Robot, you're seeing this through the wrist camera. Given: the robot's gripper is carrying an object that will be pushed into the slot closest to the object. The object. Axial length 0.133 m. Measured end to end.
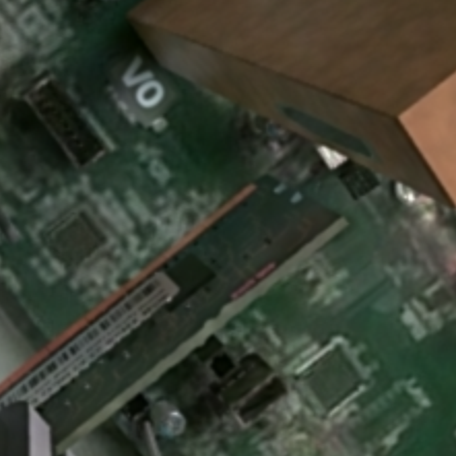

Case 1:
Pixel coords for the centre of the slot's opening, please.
(322, 129)
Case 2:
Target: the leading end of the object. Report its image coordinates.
(303, 196)
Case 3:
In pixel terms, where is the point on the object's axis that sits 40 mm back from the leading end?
(107, 354)
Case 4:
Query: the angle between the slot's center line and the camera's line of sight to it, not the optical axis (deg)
78.0 deg
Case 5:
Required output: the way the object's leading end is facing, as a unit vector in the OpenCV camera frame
[0.78, -0.63, -0.01]
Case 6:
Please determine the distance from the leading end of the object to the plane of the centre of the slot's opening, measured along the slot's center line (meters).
0.0087 m
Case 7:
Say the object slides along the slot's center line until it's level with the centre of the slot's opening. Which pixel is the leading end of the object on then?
(347, 162)
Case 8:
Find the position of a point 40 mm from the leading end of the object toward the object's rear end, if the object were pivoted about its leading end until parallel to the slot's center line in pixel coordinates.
(105, 350)
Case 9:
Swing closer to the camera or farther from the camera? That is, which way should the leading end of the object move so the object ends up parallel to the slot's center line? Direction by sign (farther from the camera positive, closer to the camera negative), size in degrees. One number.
-0.3
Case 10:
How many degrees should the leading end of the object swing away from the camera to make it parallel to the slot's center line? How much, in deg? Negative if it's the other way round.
-0.3
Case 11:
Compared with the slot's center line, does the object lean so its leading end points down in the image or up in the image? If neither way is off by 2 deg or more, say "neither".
neither
